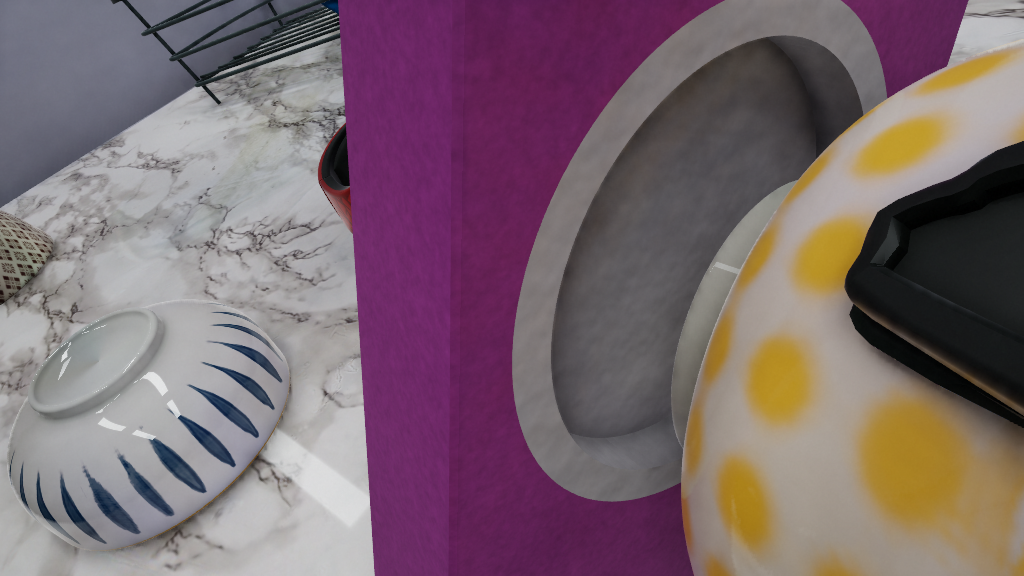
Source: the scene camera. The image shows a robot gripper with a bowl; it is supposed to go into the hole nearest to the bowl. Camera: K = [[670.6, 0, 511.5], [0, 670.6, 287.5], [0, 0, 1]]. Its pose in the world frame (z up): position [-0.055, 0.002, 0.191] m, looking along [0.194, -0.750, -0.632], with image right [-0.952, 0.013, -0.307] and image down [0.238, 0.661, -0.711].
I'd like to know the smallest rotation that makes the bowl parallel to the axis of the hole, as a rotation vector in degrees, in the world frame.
[-1, -1, -5]

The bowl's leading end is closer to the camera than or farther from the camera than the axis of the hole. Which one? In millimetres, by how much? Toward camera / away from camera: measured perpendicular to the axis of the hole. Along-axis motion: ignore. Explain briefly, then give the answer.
Leading end at (764, 326), hole at (729, 276)
Gap along the axis ≈ 4.2 mm
Pushed straight in, it lands at (745, 317)
Its miss has a component of 33.7 px farther from the camera
Scale that way ≈ 2.91 px/mm
Offset = 33.7 / 2.91 = 11.6 mm
=> Farther, 11.6 mm

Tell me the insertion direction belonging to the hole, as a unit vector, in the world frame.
[0.59, -0.81, 0.00]

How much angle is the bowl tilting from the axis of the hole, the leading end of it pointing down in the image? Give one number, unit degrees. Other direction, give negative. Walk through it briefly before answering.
Leading end at (764, 326)
30 mm back along its center line: (947, 399)
If it were straight, that would be at (936, 415)
The difference has a component of 18.8 px up in the image
At about 6.87 px/mm, that's 18.8 / 6.87 = 2.7 mm
Its tail end leans asin(2.7 / 30) = 5° that way, so its leading end points down in the image
=> 5

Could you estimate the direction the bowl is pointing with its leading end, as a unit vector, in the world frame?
[0.66, -0.75, -0.03]

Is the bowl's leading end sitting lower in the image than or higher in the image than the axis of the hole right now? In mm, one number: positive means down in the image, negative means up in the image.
5.2

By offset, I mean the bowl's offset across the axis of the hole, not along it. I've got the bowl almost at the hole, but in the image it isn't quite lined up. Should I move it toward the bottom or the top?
top

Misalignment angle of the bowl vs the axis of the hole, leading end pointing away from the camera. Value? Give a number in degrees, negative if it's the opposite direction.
-2

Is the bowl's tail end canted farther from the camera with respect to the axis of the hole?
Yes

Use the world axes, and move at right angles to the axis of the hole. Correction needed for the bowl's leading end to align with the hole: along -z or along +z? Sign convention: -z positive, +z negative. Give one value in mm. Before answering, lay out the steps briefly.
Move down in the image ≈ -5.2 mm, along [0.65, 0.48, -0.58]
Move farther from the camera ≈ -11.6 mm, along [-0.47, -0.35, -0.81]
z: -5.2 × -0.58 + -11.6 × -0.81 = 12.4 mm
=> -12.4
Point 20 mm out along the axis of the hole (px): (837, 326)
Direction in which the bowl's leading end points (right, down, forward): [-0.63, -0.32, 0.71]
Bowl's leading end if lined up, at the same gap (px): (749, 285)
